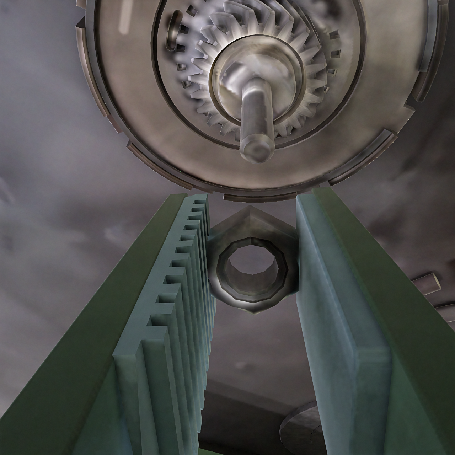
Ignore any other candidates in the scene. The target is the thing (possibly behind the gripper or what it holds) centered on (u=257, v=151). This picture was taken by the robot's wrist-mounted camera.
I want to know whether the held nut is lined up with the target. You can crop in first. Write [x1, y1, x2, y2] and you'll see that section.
[100, 110, 350, 360]
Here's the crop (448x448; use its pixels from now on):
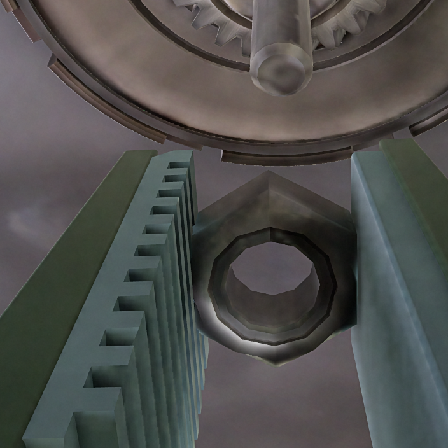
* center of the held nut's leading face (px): (271, 255)
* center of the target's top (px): (281, 75)
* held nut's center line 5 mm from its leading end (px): (271, 274)
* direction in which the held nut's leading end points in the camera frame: [0.05, -0.32, 0.95]
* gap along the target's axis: 35 mm
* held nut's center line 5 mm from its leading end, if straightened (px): (271, 290)
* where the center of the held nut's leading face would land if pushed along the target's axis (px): (273, 75)
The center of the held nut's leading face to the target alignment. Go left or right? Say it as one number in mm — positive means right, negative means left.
1
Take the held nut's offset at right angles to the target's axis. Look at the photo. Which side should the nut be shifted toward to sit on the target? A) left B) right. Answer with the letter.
B
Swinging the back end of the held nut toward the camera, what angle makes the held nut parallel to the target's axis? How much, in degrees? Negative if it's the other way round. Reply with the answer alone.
-24.4
